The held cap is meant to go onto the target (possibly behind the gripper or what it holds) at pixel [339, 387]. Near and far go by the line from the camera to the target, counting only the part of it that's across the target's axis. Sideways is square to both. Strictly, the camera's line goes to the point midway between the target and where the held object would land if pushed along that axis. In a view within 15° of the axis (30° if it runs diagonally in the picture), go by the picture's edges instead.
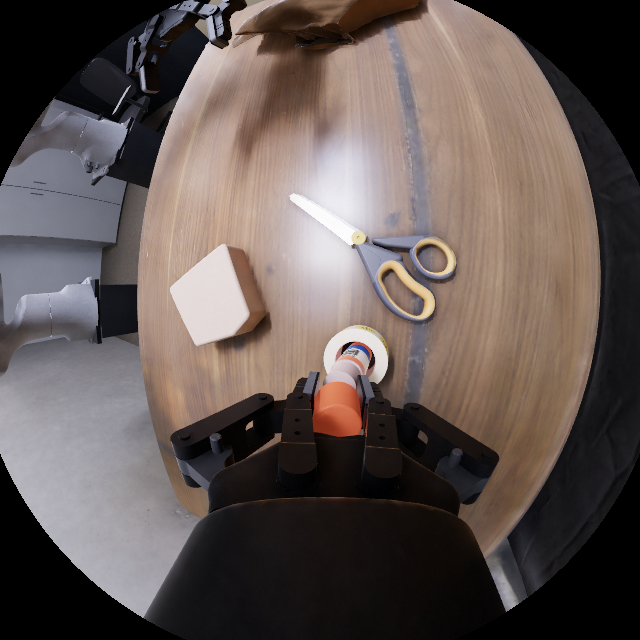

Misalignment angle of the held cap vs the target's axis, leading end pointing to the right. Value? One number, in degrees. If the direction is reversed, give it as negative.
-13

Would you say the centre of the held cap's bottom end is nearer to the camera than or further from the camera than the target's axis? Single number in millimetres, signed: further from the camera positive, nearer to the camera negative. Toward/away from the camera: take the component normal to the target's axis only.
1.6

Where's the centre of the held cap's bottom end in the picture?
[337, 400]

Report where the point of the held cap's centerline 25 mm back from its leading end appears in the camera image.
[336, 422]

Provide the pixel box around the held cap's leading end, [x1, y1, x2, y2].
[316, 381, 358, 418]

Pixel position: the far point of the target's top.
[331, 401]

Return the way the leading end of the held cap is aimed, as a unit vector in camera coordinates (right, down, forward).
[0.08, -0.17, 0.98]

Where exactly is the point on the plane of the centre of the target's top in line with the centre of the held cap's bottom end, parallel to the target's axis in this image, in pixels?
[342, 391]
